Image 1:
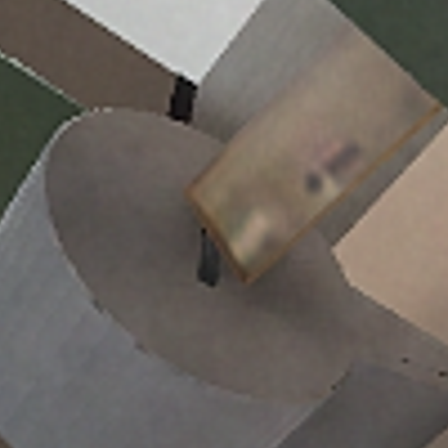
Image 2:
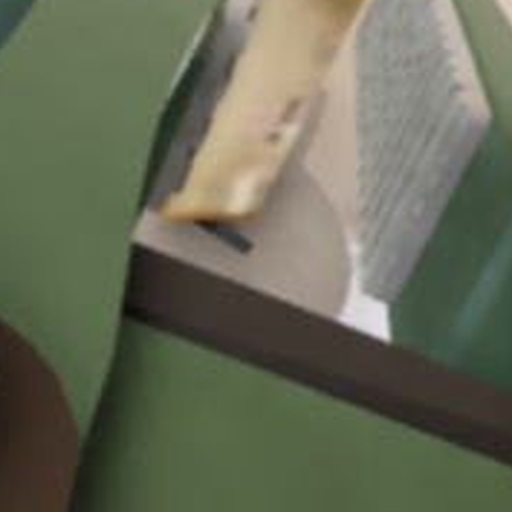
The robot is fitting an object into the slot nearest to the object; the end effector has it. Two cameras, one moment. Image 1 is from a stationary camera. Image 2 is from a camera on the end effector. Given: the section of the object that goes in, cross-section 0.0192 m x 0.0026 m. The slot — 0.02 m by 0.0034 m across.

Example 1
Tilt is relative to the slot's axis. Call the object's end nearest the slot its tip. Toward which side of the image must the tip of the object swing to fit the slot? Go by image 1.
Right
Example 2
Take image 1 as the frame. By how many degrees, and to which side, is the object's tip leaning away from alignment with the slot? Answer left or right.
4.6 degrees, left
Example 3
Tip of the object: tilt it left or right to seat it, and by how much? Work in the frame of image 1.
Right by 4.6°
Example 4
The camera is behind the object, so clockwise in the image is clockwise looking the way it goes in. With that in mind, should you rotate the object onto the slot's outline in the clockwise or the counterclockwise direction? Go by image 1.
Rotate it in the clockwise direction.
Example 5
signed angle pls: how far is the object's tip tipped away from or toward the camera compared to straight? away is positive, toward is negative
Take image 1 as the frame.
-3.7°
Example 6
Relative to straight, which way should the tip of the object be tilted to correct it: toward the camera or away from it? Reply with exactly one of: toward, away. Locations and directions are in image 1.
away
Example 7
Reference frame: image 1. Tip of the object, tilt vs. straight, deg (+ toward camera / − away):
3.7°
